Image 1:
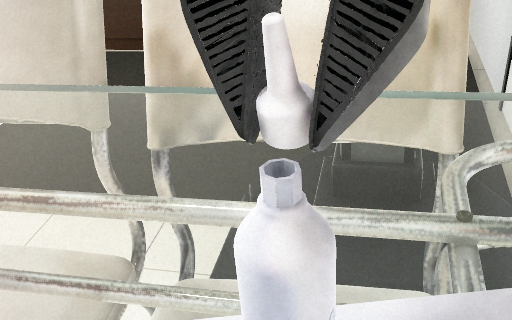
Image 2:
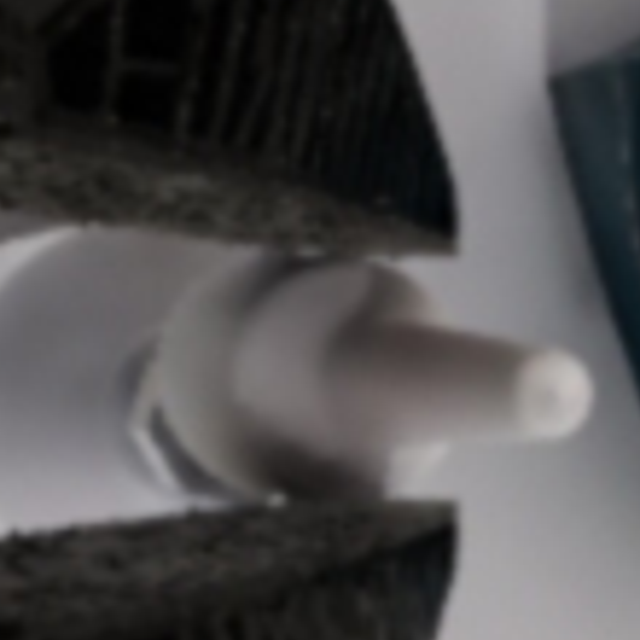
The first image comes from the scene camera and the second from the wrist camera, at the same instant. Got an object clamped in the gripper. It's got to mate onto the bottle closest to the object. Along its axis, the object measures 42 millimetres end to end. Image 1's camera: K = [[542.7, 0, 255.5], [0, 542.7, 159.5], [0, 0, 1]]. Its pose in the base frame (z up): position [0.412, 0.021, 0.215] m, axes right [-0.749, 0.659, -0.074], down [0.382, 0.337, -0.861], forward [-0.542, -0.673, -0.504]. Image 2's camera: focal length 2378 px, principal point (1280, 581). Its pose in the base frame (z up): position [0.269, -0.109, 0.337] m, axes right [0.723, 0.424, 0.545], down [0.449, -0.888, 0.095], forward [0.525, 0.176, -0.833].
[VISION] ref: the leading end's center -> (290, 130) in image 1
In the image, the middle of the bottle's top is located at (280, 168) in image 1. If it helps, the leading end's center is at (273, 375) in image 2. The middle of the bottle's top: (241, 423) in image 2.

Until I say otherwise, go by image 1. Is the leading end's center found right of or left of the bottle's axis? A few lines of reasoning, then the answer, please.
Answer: Leading end at (290, 130), bottle at (280, 168)
Gap along the axis ≈ 15.3 mm
Pushed straight on, it lands at (292, 170)
Its miss has a component of 12.3 px right
Scale that way ≈ 2.91 px/mm
Offset = 12.3 / 2.91 = 4.2 mm
Answer: Right
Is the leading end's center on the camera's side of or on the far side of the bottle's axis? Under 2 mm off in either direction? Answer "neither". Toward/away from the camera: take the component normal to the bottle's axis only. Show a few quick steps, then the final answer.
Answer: Leading end at (290, 130), bottle at (280, 168)
Gap along the axis ≈ 15.3 mm
Pushed straight on, it lands at (292, 170)
Its miss has a component of 2.1 px towards the camera
Scale that way ≈ 1.52 px/mm
Offset = 2.1 / 1.52 = 1.4 mm
Answer: neither
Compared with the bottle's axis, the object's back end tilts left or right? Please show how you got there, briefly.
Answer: Leading end at (290, 130)
30 mm back along its center line: (278, 54)
If it were straight, that would be at (286, 42)
The difference has a component of 8.8 px left
At about 3.39 px/mm, that's 8.8 / 3.39 = 2.6 mm
Its back end leans asin(2.6 / 30) = 5° that way, so its leading end points right
Answer: Left
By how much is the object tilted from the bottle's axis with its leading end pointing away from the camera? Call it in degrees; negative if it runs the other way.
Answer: 14
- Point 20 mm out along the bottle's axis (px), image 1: (276, 116)
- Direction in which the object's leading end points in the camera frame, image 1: [0.16, 0.70, 0.69]
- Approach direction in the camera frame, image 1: [0.07, 0.86, 0.50]
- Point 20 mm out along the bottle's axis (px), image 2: (287, 433)
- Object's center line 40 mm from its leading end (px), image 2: (541, 392)
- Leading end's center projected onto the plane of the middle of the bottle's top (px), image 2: (239, 371)
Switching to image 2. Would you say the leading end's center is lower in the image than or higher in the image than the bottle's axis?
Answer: Higher
